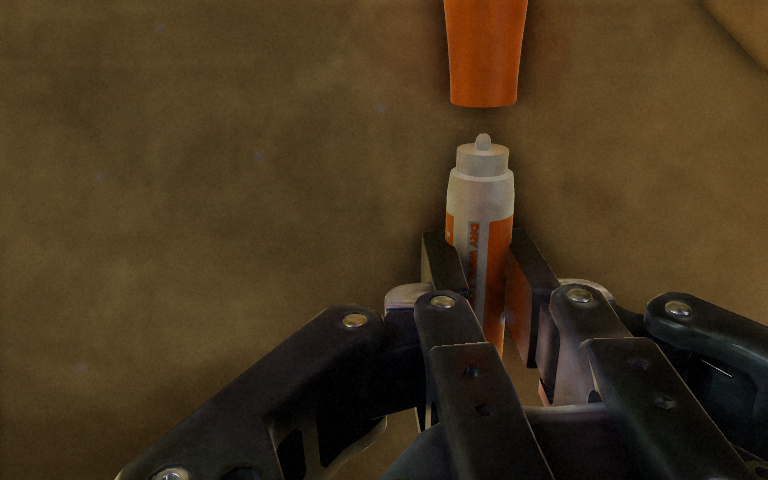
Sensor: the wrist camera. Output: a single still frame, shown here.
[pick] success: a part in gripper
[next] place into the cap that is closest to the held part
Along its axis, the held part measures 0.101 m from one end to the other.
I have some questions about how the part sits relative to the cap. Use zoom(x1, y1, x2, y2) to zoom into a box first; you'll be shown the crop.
zoom(400, 20, 690, 310)
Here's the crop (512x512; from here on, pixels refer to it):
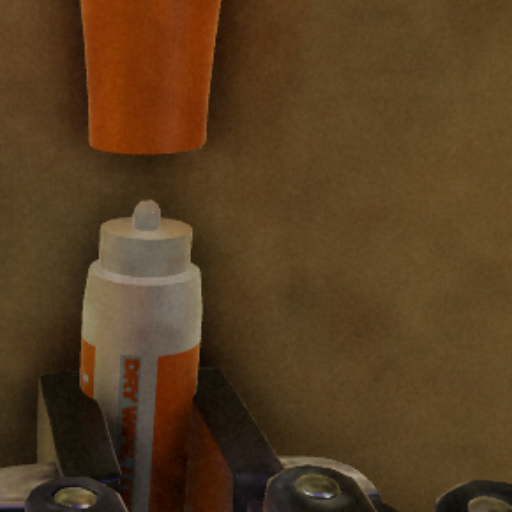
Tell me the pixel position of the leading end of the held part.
[147, 200]
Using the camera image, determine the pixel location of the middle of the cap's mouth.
[147, 142]
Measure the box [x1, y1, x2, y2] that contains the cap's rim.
[95, 132, 199, 153]
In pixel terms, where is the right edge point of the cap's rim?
[200, 141]
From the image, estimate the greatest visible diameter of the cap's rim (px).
104 px
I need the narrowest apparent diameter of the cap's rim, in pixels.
21 px
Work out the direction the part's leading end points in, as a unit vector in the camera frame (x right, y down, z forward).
[-0.01, -0.92, -0.40]
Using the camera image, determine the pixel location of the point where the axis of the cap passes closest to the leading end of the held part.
[145, 203]
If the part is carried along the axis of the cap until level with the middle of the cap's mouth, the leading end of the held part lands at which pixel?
[149, 140]
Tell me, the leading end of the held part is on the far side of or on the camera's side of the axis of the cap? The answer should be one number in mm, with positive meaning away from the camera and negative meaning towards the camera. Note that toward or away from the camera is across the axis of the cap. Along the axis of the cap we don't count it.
+1.6
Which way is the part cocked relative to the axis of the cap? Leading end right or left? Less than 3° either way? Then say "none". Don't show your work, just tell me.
none
